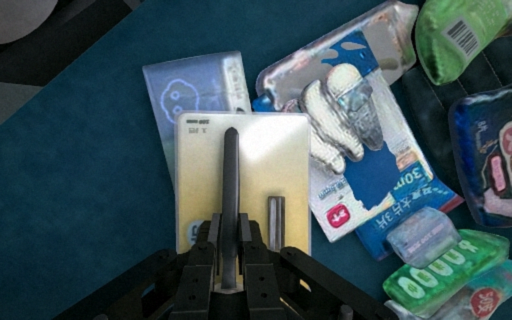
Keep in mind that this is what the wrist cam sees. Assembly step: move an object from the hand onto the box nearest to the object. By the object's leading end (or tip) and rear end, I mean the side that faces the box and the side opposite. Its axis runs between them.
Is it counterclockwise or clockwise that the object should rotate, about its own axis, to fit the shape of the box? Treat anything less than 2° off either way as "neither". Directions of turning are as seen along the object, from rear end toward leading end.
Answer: Counterclockwise

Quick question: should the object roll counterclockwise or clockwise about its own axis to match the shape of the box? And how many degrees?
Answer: Counterclockwise, 11°

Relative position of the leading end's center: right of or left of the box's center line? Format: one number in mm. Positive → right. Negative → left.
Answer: 12.3

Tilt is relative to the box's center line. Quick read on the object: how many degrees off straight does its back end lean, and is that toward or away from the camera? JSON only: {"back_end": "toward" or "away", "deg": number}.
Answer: {"back_end": "toward", "deg": 12}

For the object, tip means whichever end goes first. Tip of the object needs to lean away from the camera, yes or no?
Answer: No

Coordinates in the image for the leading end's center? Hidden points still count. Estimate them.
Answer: (244,243)

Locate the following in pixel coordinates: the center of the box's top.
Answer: (227,221)

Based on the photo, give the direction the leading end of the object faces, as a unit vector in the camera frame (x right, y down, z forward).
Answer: [-0.09, 0.01, 1.00]

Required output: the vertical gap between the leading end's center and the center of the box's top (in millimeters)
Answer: 41.6 mm

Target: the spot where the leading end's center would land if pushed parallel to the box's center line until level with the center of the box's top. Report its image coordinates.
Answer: (241,219)
